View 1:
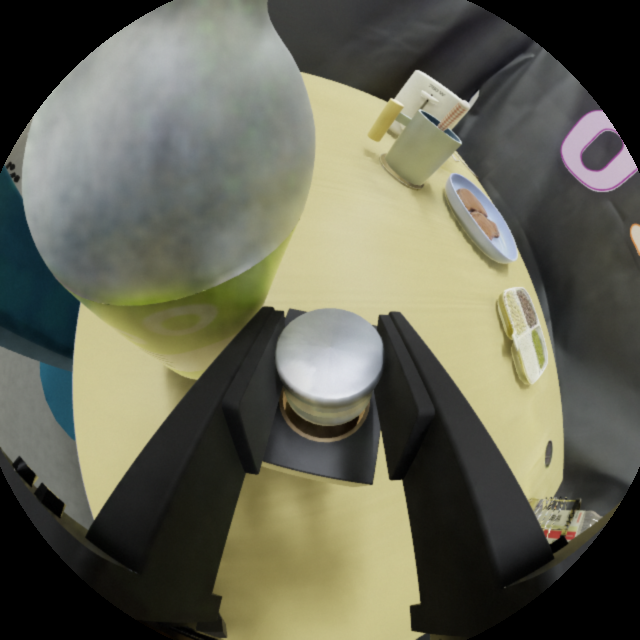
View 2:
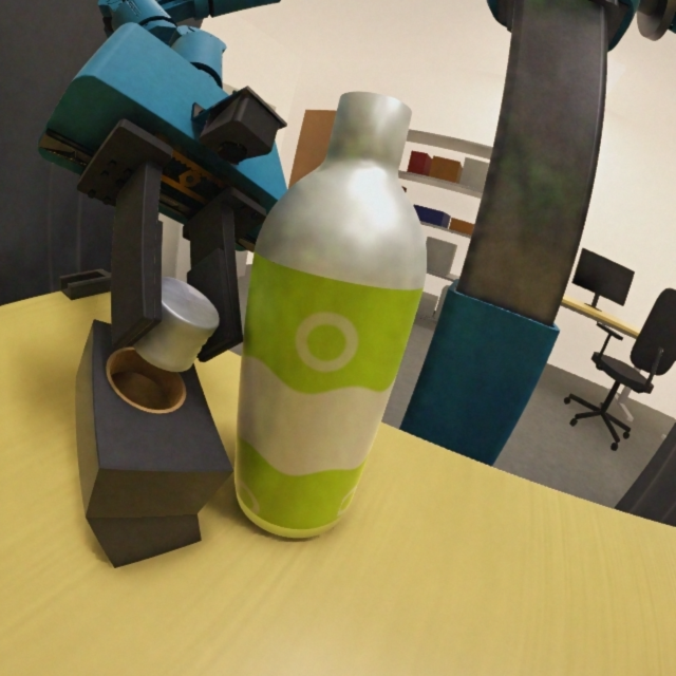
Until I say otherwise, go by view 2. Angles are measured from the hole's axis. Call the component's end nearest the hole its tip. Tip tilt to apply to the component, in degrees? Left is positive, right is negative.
-3°
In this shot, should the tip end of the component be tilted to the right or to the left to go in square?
It should be tilted to the right.
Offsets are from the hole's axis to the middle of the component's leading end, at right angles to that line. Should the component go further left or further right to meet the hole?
right
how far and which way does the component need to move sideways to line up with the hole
1.0 mm right
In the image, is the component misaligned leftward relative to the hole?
Yes
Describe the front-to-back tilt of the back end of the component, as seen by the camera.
Leaning away from the camera
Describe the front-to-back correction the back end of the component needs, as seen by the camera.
Leaning toward the camera
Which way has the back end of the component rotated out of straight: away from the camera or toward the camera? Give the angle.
Away from the camera, 2°
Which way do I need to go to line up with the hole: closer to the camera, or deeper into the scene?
Closer to the camera.
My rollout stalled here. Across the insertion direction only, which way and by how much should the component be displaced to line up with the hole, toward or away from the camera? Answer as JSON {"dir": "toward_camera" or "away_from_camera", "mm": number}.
{"dir": "toward_camera", "mm": 1.3}
